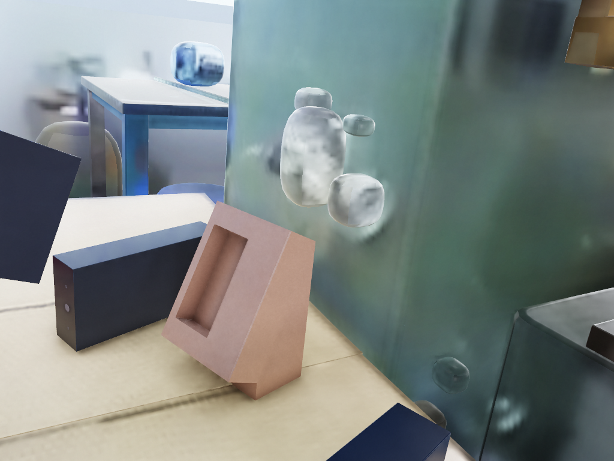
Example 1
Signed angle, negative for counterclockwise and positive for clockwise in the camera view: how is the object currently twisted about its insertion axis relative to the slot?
-3.4°
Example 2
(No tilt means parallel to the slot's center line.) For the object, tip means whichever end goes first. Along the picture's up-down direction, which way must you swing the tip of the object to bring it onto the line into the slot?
Downward
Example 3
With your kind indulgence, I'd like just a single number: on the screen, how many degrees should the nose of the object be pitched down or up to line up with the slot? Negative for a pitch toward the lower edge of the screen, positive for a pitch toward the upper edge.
-1.8°
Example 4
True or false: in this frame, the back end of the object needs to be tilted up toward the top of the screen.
True
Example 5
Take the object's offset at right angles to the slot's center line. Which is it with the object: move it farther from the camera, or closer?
Move it closer to the camera, 12 mm.
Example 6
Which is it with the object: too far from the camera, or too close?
Too far from the camera, 12 mm.
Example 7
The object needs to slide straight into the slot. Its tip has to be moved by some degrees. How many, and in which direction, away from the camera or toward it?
5.9 degrees, away from the camera.
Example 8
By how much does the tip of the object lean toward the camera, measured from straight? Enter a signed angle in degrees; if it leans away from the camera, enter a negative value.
5.9°
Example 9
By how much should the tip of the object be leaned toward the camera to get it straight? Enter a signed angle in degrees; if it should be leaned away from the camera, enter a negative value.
-5.9°
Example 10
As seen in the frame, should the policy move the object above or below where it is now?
Below
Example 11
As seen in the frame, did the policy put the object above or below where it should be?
Above
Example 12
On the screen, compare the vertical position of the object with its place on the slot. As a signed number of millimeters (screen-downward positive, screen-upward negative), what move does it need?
+14 mm
